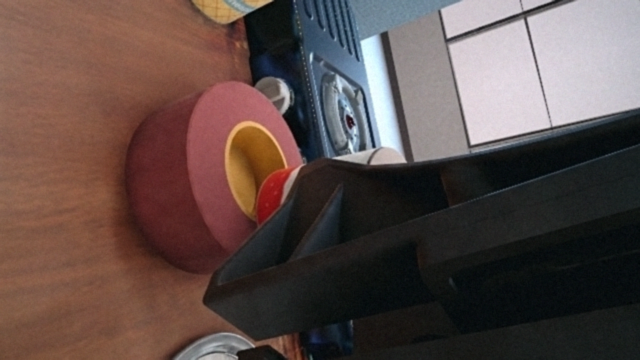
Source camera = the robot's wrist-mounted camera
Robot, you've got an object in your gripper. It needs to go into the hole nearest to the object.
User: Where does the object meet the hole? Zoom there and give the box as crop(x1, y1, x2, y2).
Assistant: crop(140, 40, 450, 350)
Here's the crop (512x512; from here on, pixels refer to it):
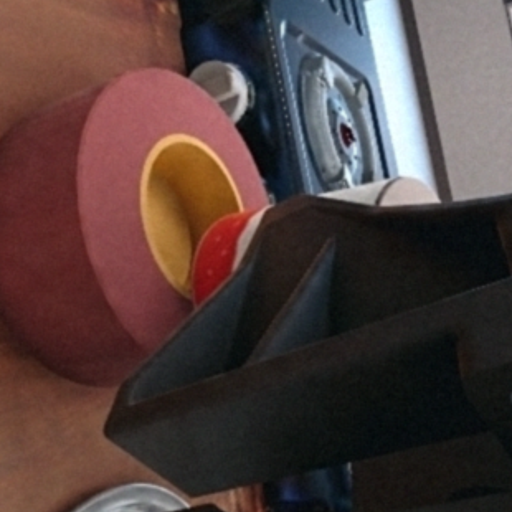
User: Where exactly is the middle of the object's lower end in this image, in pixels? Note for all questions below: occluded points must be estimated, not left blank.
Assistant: (245, 285)
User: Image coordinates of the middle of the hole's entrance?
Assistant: (201, 218)
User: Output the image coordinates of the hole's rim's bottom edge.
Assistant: (217, 295)
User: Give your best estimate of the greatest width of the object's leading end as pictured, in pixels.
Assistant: 146 px
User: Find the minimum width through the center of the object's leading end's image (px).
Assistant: 103 px
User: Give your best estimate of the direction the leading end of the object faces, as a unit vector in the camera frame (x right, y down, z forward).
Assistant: [-0.77, 0.14, 0.63]
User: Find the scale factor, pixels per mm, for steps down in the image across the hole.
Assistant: 3.3
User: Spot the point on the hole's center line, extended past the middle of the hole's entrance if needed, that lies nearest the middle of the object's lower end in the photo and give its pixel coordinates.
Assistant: (218, 214)
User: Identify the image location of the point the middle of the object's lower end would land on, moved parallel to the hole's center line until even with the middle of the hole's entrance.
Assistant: (228, 288)
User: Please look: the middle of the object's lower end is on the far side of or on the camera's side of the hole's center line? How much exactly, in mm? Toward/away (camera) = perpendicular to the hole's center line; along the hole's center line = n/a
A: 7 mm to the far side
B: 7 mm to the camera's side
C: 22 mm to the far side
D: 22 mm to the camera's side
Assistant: A
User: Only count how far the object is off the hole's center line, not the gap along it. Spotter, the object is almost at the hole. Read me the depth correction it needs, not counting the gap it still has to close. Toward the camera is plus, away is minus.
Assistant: +7 mm
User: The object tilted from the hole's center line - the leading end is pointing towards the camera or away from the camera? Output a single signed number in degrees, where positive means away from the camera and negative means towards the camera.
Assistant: 14
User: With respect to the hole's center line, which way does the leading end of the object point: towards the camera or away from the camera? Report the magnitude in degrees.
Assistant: Away, 14 deg
